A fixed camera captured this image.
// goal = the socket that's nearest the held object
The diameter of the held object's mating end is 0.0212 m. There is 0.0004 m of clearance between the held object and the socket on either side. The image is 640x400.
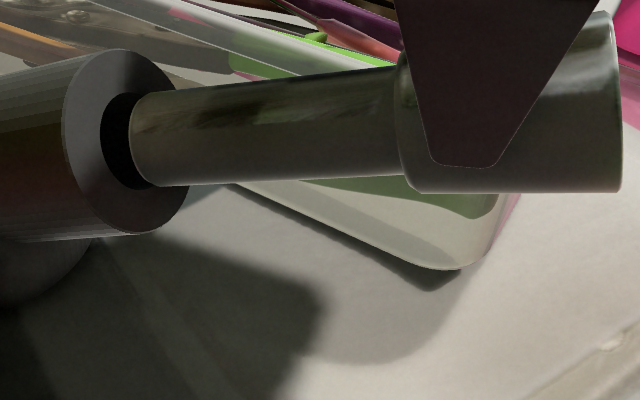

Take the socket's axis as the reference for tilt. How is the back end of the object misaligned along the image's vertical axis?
Tilted down
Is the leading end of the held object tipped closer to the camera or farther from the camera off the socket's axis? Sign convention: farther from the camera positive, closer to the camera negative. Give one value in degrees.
-10.9
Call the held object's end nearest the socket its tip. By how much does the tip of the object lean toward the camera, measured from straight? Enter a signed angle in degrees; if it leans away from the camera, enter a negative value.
10.9°
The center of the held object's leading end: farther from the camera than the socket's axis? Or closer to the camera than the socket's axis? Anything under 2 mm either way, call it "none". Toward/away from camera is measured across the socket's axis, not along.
none
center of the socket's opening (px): [136, 141]
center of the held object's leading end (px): [152, 140]
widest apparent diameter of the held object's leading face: 94 px
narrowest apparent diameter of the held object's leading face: 48 px
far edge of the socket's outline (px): [167, 136]
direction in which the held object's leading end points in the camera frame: [-0.95, 0.05, 0.30]
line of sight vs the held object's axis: 60.2°
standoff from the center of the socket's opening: 4.5 mm
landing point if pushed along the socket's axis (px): [136, 142]
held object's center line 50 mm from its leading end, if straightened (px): [355, 108]
